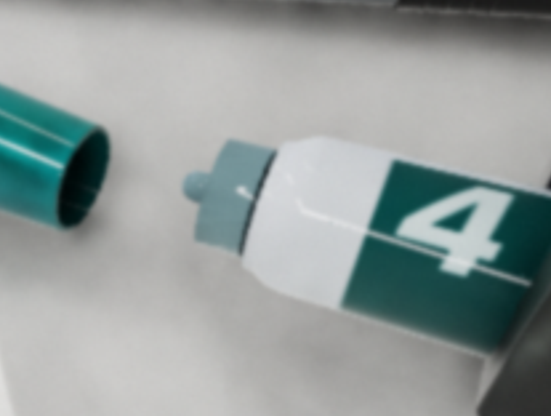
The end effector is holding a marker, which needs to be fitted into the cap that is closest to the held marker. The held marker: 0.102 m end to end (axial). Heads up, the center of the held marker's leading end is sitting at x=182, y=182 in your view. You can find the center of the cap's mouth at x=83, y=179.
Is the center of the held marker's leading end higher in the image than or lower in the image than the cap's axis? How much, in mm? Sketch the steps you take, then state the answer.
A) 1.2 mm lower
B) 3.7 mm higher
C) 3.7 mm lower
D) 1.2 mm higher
Leading end at x=182, y=182, cap at x=83, y=179
Gap along the axis ≈ 14.0 mm
Pushed straight in, it lands at x=77, y=146
Its miss has a component of 29.4 px toward the top of the picture
Scale that way ≈ 7.93 px/mm
Offset = 29.4 / 7.93 = 3.7 mm
Answer: B
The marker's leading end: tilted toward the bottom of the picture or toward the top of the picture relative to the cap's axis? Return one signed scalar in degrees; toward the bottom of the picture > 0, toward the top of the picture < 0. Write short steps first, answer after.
Leading end at x=182, y=182
30 mm back along its center line: x=472, y=263
If it were straight, that would be at x=466, y=280
The difference has a component of 19.2 px toward the top of the picture
At about 10.26 px/mm, that's 19.2 / 10.26 = 1.9 mm
Its tail end leans asin(1.9 / 30) = 4° that way, so its leading end points toward the bottom of the picture
Answer: 4
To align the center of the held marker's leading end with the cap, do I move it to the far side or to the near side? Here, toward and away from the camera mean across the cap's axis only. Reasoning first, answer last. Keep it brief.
Leading end at x=182, y=182, cap at x=83, y=179
Gap along the axis ≈ 14.0 mm
Pushed straight in, it lands at x=77, y=146
Its miss has a component of 18.0 px to the near side
Scale that way ≈ 3.03 px/mm
Offset = 18.0 / 3.03 = 5.9 mm
Answer: Far side
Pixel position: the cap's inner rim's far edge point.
x=101, y=185
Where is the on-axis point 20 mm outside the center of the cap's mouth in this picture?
x=230, y=233
